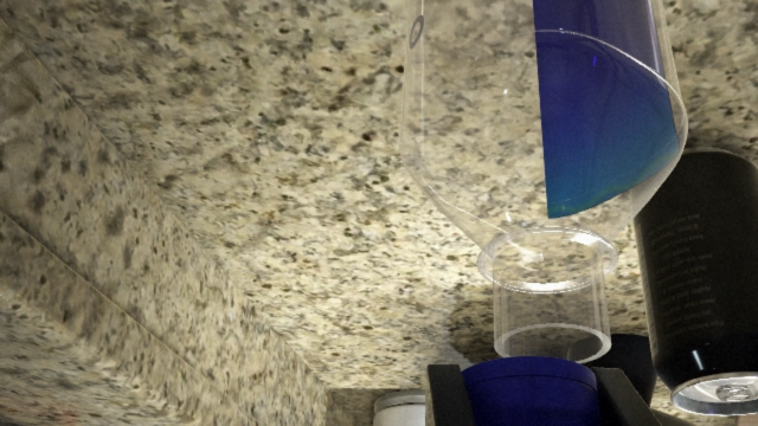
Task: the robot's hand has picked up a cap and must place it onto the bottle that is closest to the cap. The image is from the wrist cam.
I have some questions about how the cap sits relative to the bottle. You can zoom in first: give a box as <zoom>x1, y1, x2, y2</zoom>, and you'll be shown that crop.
<zoom>290, 86, 630, 426</zoom>
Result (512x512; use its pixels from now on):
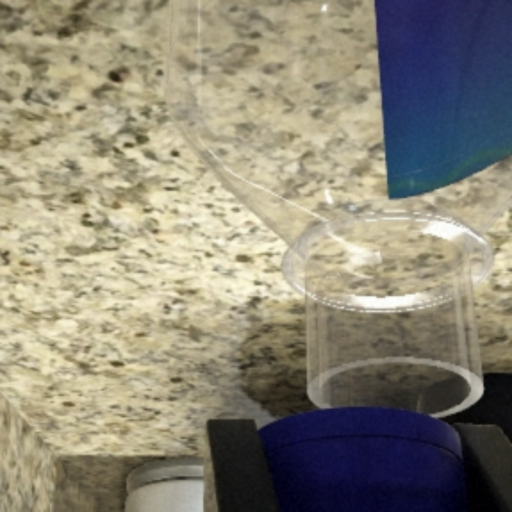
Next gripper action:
Move the cap 6 mm to the right and 2 mm away from the viewer. Then push it straight on.
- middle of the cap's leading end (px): (351, 444)
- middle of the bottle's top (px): (394, 392)
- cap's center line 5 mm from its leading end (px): (354, 478)
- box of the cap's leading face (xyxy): [246, 405, 459, 477]
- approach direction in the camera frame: [0.06, -0.85, 0.53]
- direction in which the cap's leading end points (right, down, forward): [0.03, -0.85, 0.53]
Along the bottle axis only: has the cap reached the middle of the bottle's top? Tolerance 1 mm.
no
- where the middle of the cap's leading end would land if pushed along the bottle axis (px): (349, 388)
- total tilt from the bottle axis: 2°
